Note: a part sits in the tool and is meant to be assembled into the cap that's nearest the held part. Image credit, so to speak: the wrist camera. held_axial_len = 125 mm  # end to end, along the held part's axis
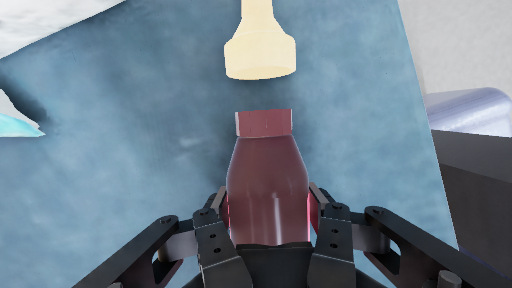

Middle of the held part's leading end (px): [263, 110]
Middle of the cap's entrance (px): [261, 73]
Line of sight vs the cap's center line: 79.7°
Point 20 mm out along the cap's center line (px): [263, 106]
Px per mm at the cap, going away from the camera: 0.3
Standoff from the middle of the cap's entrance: 22.9 mm
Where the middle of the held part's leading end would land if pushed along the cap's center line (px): [261, 74]
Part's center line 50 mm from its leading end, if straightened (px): [267, 183]
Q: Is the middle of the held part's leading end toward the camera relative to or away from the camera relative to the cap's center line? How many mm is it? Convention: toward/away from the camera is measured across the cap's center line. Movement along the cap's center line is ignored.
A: Can't tell exactly from this view: probably between 1.0 mm toward and 13.0 mm away. A closer look or another angle would help.
